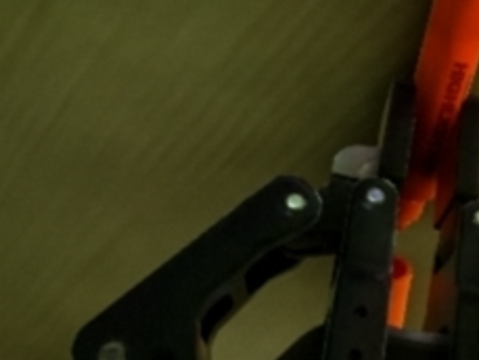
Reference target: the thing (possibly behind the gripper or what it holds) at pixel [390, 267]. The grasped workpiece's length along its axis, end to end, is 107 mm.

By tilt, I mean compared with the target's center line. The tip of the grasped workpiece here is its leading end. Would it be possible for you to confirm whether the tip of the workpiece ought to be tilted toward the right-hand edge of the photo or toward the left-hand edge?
It ought to be tilted toward the right-hand edge.
